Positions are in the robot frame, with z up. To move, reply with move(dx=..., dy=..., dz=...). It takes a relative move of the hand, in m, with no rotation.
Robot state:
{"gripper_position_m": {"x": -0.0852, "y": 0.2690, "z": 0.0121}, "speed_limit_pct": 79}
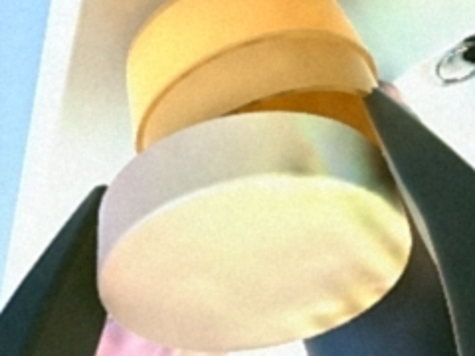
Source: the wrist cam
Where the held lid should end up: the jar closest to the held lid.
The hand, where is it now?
{"x": -0.0852, "y": 0.2690, "z": 0.0121}
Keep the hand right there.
move(dx=0.0000, dy=0.0000, dz=0.0000)
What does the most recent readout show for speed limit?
79%
